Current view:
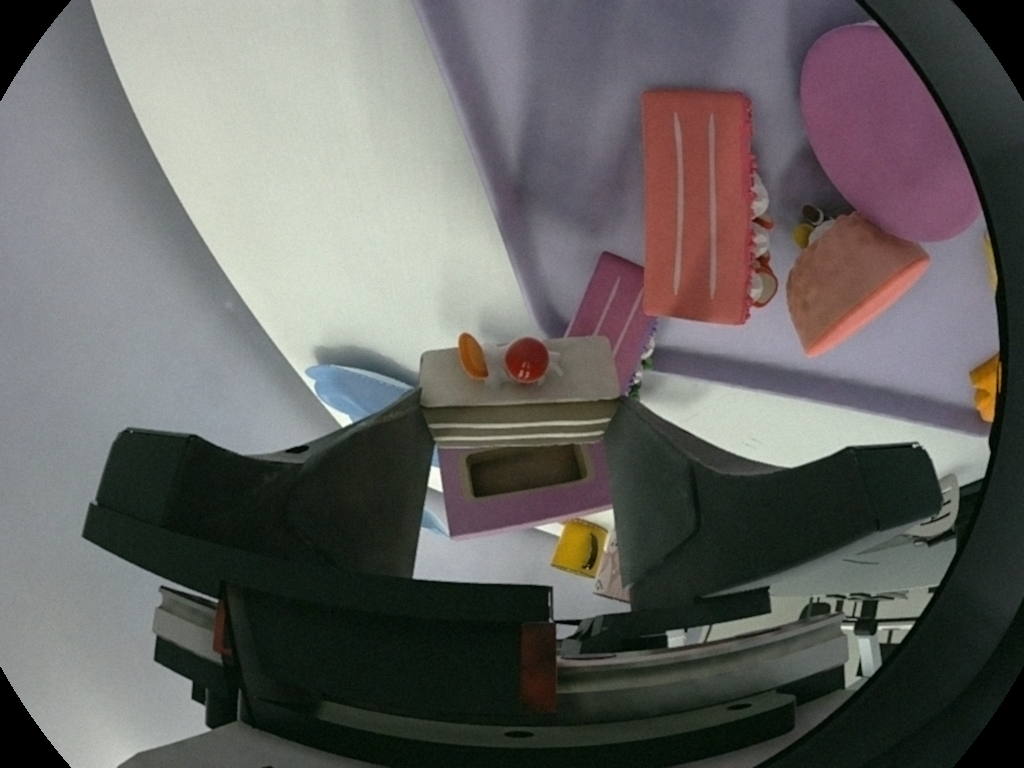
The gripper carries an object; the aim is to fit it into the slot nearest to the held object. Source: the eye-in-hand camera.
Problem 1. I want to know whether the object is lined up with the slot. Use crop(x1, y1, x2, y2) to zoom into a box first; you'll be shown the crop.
crop(400, 300, 670, 570)
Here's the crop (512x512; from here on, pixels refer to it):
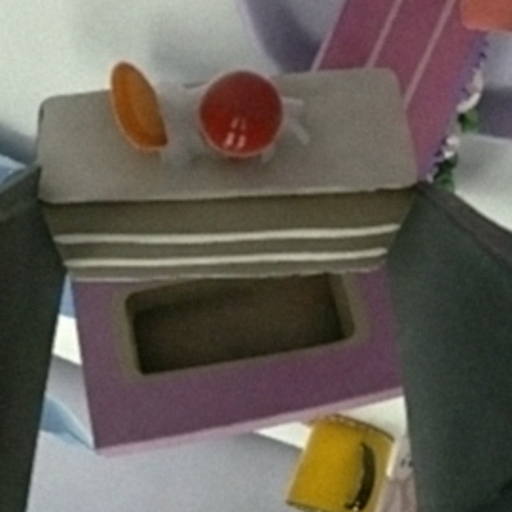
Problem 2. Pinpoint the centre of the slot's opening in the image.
[239, 315]
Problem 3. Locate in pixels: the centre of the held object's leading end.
[220, 223]
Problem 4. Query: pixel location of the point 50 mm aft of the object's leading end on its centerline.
[226, 80]
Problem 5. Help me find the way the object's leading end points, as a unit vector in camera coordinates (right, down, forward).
[-0.01, 0.51, 0.86]
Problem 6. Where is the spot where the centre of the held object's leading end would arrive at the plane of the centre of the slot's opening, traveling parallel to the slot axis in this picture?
[222, 320]
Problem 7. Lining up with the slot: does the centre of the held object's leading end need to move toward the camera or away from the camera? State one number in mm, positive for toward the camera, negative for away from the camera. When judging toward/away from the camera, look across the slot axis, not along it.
-2
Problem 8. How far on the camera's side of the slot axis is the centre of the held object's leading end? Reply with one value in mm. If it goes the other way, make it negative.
2
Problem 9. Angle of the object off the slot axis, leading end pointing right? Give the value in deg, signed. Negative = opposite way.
-1.4
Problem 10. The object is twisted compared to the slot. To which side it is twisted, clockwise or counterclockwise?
Clockwise
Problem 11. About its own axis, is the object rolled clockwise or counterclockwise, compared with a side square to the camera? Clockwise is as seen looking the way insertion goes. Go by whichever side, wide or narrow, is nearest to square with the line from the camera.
Counterclockwise
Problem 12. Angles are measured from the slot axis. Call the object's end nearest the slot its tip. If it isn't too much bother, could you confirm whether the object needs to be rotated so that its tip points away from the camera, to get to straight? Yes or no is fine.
Yes
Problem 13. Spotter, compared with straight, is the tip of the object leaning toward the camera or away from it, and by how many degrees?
Toward the camera, 3.2°
